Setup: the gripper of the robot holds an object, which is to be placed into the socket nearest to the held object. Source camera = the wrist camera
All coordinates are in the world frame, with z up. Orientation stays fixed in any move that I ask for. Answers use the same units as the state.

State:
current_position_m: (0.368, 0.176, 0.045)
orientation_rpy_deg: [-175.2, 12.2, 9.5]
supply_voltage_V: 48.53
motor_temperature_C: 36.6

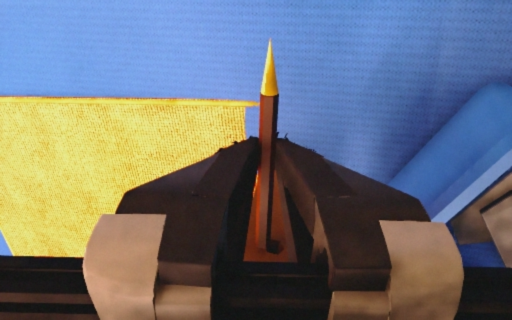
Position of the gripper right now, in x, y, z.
(0.368, 0.176, 0.045)
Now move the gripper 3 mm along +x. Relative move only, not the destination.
(0.003, 0.000, 0.000)
